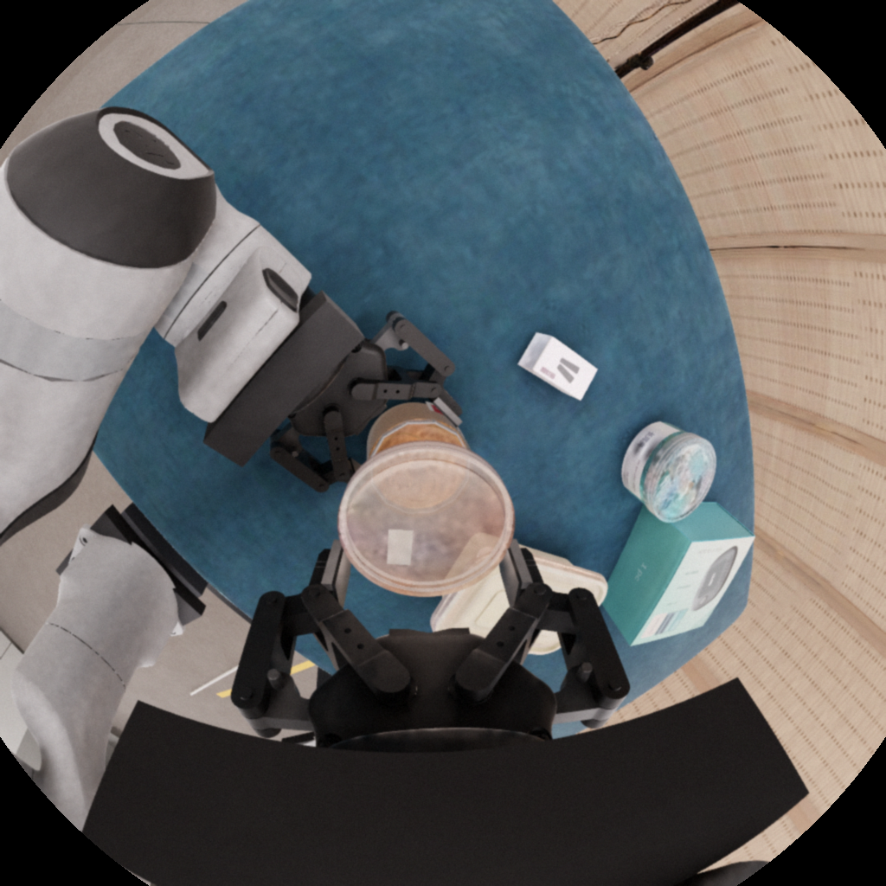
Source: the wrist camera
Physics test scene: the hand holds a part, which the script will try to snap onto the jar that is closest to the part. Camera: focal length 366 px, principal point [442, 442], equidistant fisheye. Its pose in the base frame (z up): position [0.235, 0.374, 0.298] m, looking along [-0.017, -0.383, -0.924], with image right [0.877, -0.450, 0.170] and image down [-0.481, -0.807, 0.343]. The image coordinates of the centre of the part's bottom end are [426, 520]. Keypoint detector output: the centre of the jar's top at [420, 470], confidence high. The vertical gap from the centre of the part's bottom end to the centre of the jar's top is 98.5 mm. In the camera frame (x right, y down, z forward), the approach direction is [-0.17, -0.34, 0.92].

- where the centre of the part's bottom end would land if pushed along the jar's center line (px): [409, 450]
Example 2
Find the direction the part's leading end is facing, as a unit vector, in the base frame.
[0.10, -0.05, -0.99]
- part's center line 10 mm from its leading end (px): [426, 531]
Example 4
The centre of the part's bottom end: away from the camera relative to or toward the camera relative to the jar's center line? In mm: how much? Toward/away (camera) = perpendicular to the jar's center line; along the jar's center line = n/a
toward, 18.5 mm
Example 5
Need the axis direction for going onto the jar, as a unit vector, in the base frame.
[0.00, 0.00, -1.00]
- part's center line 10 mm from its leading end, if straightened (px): [428, 531]
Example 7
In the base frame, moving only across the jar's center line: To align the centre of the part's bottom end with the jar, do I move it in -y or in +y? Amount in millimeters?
-y, 19.1 mm
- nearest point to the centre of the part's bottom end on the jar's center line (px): [442, 546]
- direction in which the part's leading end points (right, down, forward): [-0.06, -0.35, 0.93]
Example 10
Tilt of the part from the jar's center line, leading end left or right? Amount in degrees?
right, 6°
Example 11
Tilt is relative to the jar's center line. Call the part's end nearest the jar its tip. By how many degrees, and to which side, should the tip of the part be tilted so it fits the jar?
6° to the left
